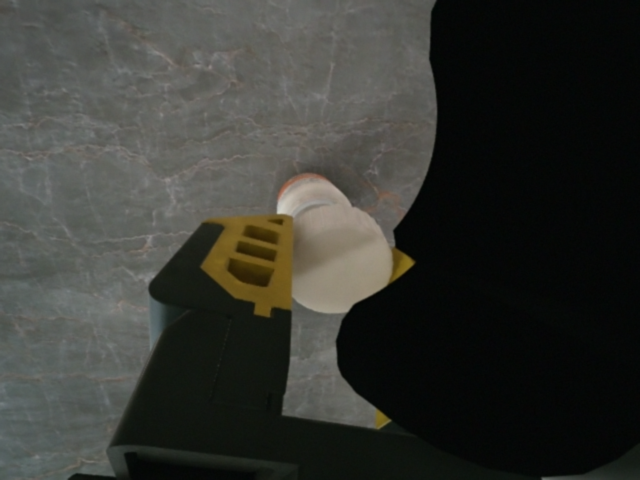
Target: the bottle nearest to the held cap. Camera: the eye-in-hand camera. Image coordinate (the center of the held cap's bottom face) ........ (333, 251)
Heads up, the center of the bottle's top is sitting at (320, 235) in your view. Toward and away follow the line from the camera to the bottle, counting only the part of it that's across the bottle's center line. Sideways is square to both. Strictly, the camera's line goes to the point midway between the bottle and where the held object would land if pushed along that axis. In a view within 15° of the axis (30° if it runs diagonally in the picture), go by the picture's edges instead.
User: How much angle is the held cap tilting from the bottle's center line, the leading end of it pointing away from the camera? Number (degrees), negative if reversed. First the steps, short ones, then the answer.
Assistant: If it were straight, the held cap would be seen about 21° from end-on
It's seen about 33° from end-on
Its rear end leans 33 - 21 = 12° away from the camera, so its leading end points toward the camera
So: -12
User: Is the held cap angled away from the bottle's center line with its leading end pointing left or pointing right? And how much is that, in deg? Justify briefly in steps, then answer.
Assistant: Leading end at (333, 251)
10 mm back along its center line: (336, 265)
If it were straight, that would be at (337, 260)
The difference has a component of 2.5 px left
At about 2.64 px/mm, that's 2.5 / 2.64 = 0.9 mm
Its rear end leans asin(0.9 / 10) = 5° that way, so its leading end points right
So: Right, 5°
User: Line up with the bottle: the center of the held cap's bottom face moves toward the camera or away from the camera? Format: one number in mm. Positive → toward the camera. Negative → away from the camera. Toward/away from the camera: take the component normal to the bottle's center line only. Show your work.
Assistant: Leading end at (333, 251), bottle at (320, 235)
Gap along the axis ≈ 27.1 mm
Pushed straight on, it lands at (325, 232)
Its miss has a component of 0.2 px toward the camera
Scale that way ≈ 1.95 px/mm
Offset = 0.2 / 1.95 = 0.1 mm
So: -0.1
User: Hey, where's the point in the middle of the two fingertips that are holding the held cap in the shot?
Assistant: (339, 241)
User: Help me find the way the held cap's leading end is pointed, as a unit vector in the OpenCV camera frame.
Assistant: [-0.08, -0.50, 0.86]
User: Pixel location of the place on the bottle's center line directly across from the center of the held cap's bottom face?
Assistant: (327, 253)
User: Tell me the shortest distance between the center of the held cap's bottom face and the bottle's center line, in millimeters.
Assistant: 2.7 mm
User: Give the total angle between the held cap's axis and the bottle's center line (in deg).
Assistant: 13°
